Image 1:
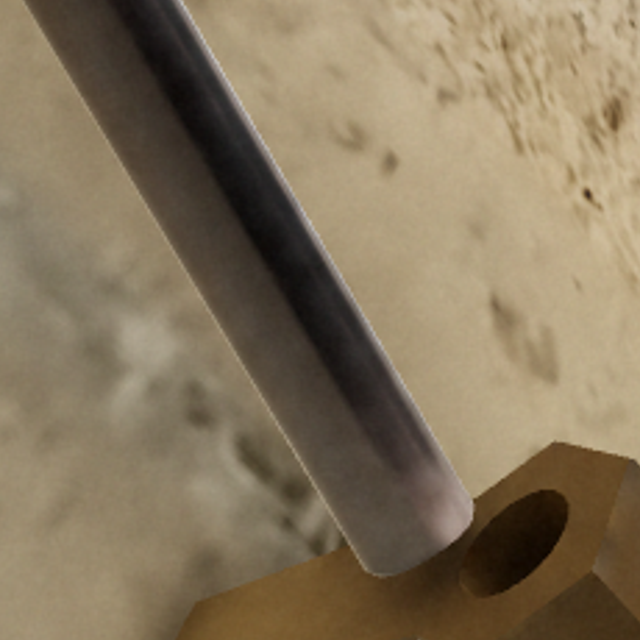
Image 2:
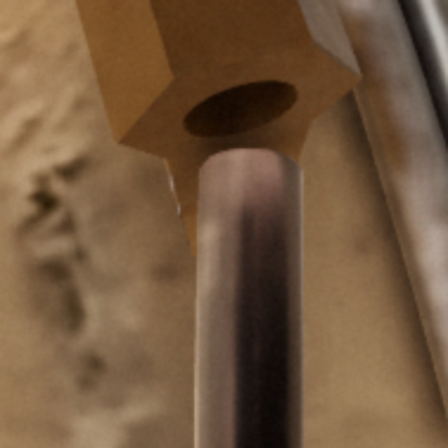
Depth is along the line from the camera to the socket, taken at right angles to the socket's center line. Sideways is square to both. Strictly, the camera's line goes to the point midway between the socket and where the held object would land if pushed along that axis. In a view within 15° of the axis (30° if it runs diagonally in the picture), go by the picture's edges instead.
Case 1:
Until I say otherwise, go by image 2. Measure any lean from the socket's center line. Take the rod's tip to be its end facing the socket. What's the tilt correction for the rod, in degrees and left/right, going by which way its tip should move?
17° left
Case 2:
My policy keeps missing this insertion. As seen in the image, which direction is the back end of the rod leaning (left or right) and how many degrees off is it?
Left, 17 degrees
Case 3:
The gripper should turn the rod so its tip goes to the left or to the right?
So the tip goes to the left.
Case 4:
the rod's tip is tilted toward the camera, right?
no
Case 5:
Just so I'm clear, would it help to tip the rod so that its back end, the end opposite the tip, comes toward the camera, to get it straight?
No
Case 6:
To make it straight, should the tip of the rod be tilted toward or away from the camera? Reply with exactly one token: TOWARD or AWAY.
TOWARD
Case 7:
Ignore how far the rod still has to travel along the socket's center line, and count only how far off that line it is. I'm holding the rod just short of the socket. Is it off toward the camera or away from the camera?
It's off away from the camera.
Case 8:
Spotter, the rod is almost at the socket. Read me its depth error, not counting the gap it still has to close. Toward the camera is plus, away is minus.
-9.1 mm
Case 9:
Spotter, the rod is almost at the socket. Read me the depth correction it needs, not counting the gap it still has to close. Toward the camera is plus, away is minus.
+9.1 mm
